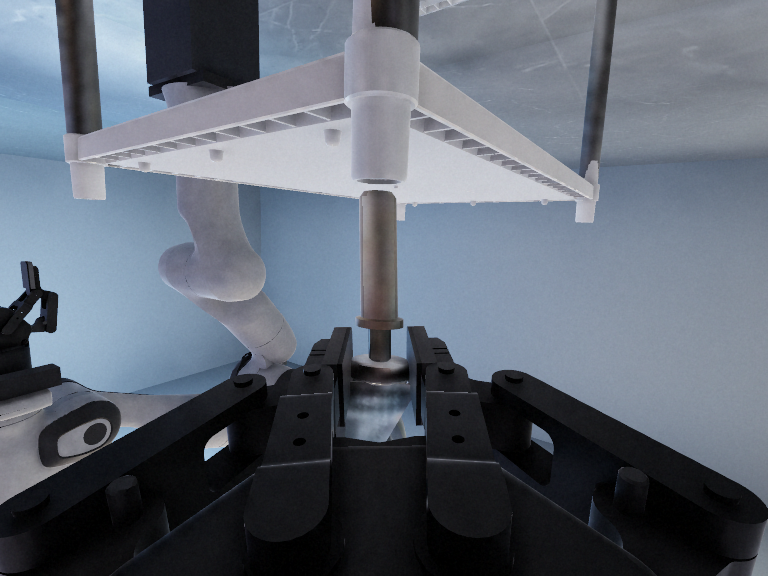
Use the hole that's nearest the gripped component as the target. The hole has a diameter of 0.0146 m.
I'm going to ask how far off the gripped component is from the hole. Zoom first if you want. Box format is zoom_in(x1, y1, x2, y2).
zoom_in(260, 170, 430, 340)
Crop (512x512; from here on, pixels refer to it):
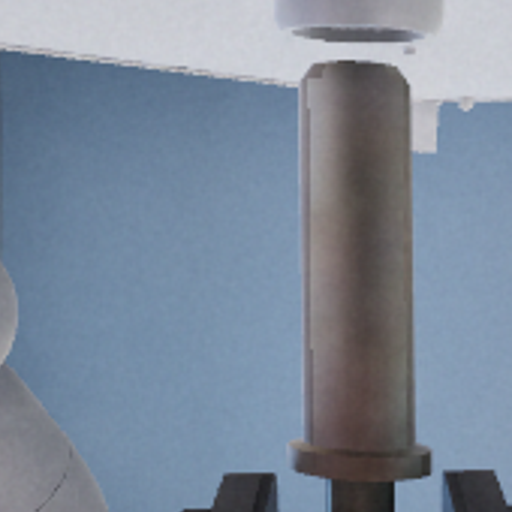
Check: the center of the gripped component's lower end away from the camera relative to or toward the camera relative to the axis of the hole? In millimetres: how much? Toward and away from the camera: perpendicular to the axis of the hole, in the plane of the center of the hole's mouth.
Hard to tell from this view: somewhere between 2 mm away and 14 mm away. I'd look again from closer, or from another side.
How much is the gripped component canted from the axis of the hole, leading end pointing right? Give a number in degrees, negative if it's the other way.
0
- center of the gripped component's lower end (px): [354, 64]
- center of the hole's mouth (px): [358, 35]
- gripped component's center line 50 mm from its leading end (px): [346, 462]
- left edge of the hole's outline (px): [294, 33]
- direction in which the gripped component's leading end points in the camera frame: [0.02, -0.99, -0.15]
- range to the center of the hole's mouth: 14.5 cm
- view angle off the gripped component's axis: 85 degrees
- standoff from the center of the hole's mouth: 3 mm
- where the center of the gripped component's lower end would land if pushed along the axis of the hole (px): [355, 38]
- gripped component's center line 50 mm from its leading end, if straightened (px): [344, 462]
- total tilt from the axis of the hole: 1 degree
